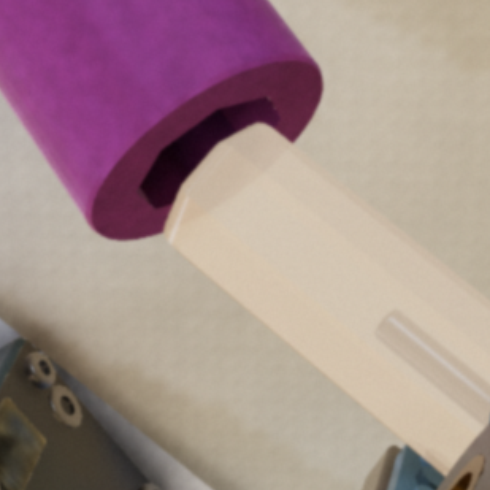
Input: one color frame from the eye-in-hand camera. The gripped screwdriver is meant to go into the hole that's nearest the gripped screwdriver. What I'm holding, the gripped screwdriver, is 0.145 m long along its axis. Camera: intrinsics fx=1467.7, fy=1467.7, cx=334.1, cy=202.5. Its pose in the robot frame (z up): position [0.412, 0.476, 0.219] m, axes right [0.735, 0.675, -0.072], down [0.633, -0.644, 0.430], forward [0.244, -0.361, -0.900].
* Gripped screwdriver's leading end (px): (211,180)
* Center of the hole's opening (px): (210,153)
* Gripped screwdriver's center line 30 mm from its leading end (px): (449,375)
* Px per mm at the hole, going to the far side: 3.6
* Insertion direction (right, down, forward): [-0.57, -0.77, 0.31]
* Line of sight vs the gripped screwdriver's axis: 71.0°

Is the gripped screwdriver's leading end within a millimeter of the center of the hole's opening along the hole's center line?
No
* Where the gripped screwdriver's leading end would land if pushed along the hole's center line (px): (175,129)
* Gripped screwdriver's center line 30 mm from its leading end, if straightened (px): (389,430)

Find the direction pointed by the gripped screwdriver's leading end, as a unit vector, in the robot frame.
[-0.88, -0.21, -0.43]

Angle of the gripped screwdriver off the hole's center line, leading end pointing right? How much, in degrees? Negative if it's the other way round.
-14.4

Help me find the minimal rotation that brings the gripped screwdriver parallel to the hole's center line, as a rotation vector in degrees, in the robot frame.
[7, -8, -10]

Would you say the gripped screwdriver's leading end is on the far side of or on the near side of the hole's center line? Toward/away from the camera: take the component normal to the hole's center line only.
Near side

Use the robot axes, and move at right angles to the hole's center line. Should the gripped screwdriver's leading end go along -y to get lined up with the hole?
Yes
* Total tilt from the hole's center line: 14.6°
